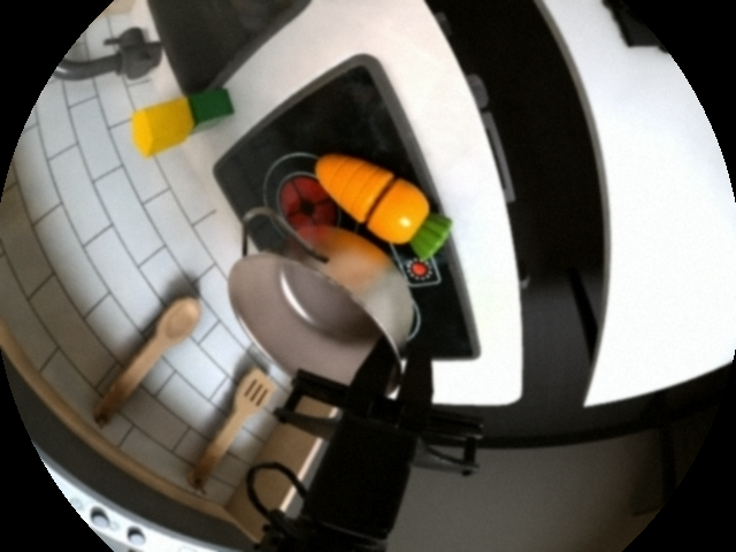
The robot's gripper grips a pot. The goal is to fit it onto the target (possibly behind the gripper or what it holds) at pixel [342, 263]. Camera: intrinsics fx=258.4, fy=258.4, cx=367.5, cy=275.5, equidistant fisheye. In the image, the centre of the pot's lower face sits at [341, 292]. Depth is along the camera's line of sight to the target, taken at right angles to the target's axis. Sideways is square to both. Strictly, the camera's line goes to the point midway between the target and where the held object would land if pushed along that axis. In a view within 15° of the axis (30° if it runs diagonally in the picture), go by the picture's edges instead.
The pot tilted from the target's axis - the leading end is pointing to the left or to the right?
Right

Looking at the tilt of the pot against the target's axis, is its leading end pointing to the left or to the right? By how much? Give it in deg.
3° right

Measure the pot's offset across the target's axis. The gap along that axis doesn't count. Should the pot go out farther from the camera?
Yes

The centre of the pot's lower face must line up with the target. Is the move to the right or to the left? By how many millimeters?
13.0 mm left

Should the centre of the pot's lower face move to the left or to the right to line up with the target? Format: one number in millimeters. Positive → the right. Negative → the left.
-13.0

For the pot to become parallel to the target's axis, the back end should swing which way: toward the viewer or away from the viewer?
Away

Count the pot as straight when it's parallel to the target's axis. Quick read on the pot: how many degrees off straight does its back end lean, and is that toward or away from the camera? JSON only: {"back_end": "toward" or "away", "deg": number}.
{"back_end": "toward", "deg": 2}
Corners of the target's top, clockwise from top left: [215, 171], [363, 61], [474, 356], [336, 354]
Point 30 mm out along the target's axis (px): [326, 284]
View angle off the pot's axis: 48°
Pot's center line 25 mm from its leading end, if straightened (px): [325, 316]
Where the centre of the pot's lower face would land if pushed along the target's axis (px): [362, 260]
